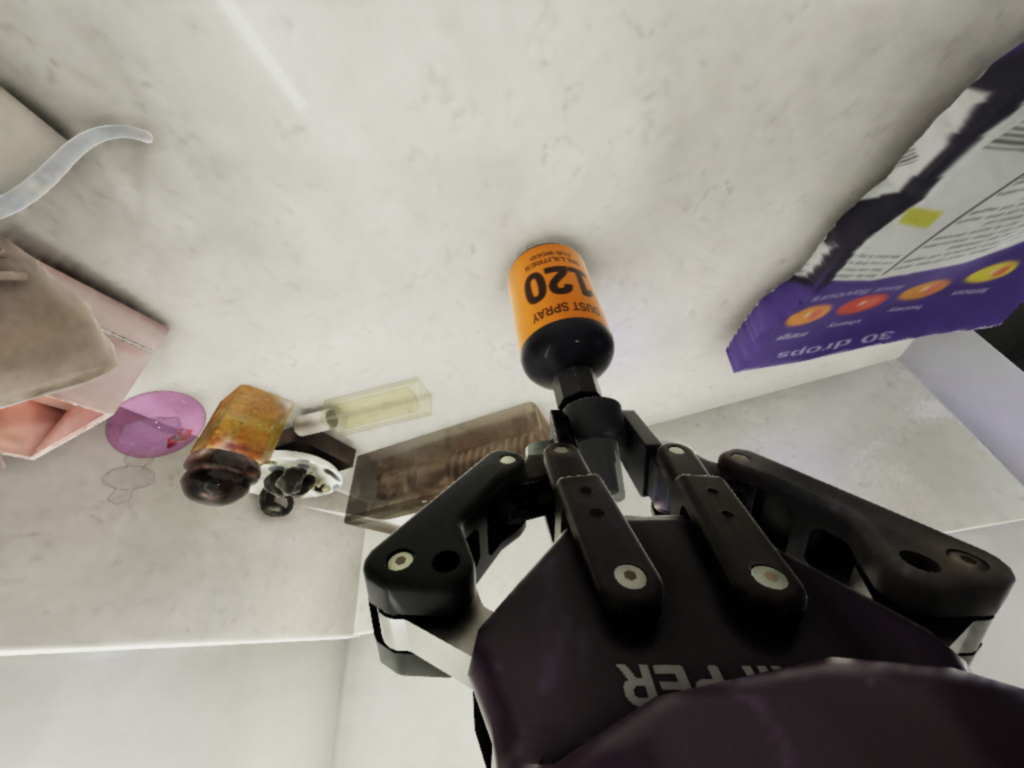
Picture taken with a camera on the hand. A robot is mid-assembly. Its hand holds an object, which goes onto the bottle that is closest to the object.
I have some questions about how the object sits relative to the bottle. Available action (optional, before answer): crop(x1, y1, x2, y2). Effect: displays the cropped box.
crop(530, 360, 650, 480)
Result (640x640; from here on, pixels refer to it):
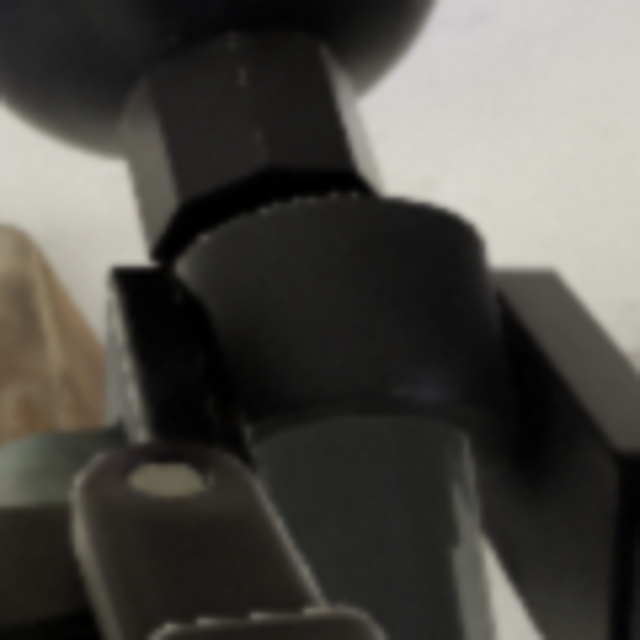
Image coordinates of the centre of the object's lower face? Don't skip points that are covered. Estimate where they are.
(326, 262)
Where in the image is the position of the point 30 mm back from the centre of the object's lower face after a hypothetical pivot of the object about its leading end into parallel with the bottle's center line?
(425, 598)
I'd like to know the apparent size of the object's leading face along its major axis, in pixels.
314 px
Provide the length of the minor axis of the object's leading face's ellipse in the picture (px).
128 px
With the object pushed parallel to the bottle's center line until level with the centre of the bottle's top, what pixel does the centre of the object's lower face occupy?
(317, 232)
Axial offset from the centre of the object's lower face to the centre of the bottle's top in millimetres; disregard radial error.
3.0 mm
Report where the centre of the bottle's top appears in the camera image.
(268, 234)
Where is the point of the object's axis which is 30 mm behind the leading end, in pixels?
(377, 615)
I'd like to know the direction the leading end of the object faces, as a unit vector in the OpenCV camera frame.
[-0.02, -0.87, 0.50]
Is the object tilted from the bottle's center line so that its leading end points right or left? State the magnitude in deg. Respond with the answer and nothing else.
Right, 7°
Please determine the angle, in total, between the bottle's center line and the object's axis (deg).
8°
